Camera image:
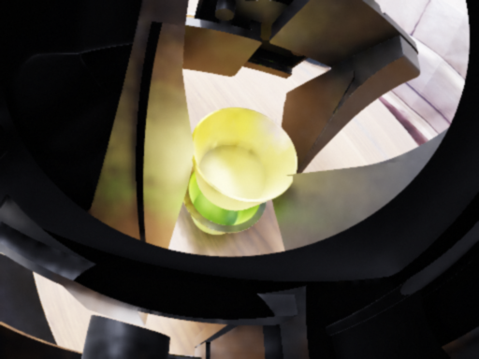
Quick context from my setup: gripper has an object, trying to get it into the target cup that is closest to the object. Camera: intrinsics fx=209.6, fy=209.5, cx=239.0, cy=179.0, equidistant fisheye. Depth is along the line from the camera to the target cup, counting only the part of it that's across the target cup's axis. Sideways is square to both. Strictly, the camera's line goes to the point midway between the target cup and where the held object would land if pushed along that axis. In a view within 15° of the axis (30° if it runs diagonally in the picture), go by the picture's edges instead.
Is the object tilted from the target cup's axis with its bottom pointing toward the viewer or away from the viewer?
Away

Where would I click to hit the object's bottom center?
[233, 174]

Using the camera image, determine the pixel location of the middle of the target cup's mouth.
[226, 189]

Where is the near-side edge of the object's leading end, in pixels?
[216, 206]

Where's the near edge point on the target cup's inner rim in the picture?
[210, 220]

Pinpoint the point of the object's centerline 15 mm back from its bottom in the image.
[239, 162]

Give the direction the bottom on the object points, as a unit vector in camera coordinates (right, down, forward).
[-0.26, 0.42, 0.87]

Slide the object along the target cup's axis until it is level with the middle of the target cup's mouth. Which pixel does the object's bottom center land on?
[225, 189]
